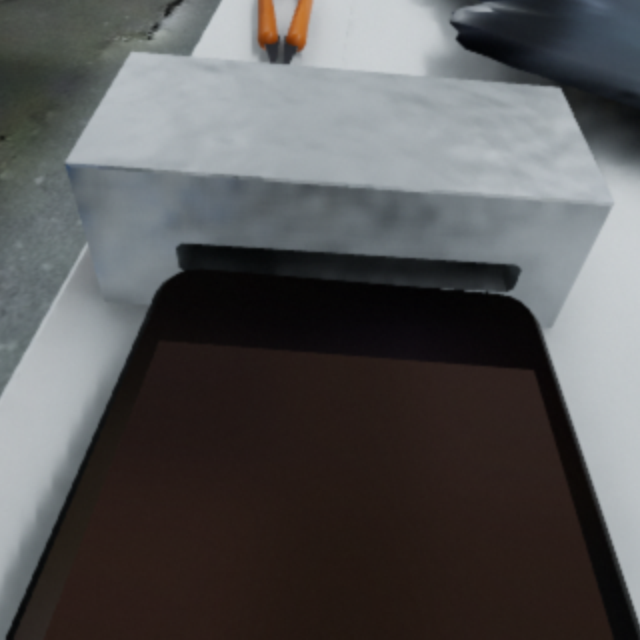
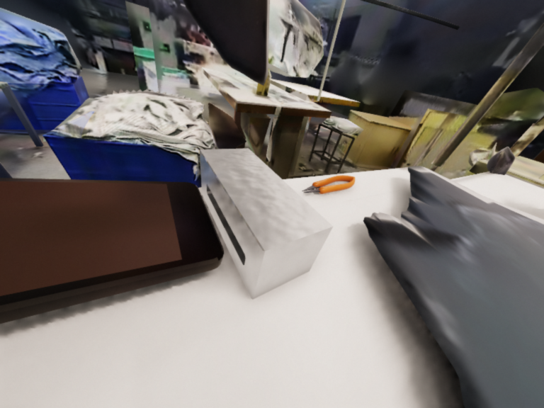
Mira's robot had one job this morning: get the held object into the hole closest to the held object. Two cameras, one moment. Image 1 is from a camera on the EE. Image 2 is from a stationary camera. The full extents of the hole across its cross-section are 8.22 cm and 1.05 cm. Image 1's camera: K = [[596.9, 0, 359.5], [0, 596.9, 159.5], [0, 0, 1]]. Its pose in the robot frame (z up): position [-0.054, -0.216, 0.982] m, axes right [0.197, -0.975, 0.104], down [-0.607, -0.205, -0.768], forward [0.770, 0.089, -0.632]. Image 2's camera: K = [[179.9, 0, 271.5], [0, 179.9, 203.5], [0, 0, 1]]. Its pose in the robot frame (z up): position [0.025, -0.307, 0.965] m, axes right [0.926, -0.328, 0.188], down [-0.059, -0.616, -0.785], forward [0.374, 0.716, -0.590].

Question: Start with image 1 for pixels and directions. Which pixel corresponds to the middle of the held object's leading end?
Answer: (349, 291)
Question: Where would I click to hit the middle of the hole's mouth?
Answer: (350, 268)
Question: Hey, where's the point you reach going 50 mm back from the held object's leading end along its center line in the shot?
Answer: (341, 522)
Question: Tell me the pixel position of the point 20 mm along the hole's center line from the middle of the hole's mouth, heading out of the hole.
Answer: (349, 340)
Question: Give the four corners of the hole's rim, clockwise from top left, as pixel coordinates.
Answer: (175, 242), (523, 265), (512, 292), (179, 271)
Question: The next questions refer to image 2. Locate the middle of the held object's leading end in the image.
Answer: (208, 216)
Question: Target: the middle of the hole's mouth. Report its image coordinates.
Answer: (222, 217)
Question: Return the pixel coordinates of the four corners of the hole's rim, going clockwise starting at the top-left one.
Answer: (206, 183), (245, 256), (244, 266), (206, 193)
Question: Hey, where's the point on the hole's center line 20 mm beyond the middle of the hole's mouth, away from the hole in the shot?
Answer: (193, 224)
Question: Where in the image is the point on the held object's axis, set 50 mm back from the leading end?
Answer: (113, 224)
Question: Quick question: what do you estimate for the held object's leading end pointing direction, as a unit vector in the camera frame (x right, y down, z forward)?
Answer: [0.82, -0.04, 0.58]
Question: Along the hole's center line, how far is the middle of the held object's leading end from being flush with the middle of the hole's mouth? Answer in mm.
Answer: 10 mm
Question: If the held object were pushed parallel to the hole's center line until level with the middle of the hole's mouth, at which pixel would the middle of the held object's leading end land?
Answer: (222, 213)
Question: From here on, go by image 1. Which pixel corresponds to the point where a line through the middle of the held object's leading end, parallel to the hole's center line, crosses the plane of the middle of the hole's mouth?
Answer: (350, 258)
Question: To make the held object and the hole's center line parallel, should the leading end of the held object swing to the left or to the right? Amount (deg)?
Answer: Left, 1°
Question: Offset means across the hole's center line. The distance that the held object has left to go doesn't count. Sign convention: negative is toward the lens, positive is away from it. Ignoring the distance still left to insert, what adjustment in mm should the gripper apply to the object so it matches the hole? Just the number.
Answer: 4
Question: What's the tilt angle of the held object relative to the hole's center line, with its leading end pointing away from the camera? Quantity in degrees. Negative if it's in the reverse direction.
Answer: 9
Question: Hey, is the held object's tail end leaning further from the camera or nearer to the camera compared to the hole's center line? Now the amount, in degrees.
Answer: Nearer, 9°
